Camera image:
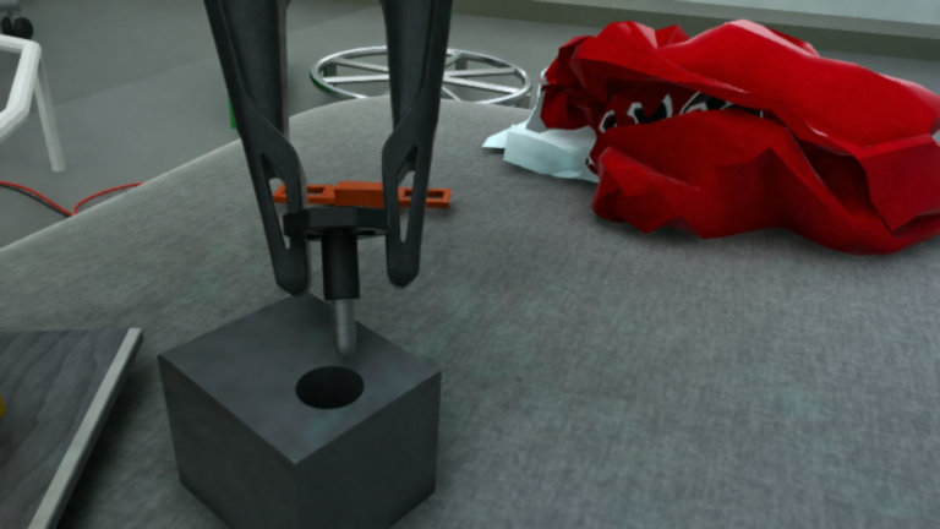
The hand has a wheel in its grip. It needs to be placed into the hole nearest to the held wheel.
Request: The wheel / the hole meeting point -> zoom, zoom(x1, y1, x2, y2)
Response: zoom(240, 180, 520, 460)
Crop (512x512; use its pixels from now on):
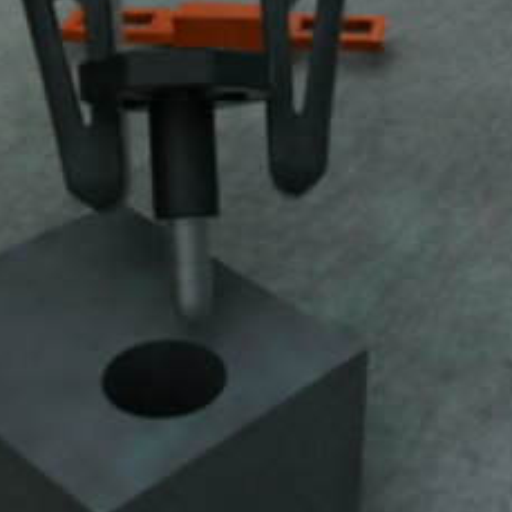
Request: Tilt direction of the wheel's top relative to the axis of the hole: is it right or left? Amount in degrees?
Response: Left, 1 deg
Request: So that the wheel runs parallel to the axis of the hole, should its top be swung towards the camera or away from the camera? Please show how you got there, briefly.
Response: If it were straight, the wheel would be seen about 53° from end-on
It's seen about 88° from end-on
Its top leans 88 - 53 = 35° away from the camera, so its lower end points towards the camera
=> Towards
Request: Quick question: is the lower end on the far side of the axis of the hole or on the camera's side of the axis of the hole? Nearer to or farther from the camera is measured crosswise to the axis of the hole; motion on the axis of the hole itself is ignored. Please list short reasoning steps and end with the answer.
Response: Lower end at (192, 322), hole at (164, 377)
Gap along the axis ≈ 3.3 mm
Pushed straight in, it lands at (193, 346)
Its miss has a component of 29.3 px away from the camera
Scale that way ≈ 5.94 px/mm
Offset = 29.3 / 5.94 = 4.9 mm
=> Far side
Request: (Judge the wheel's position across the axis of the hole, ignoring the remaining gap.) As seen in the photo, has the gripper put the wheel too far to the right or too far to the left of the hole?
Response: It has put it too far to the right.
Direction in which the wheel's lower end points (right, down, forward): [0.07, 0.99, -0.08]
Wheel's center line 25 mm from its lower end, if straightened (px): (187, 114)
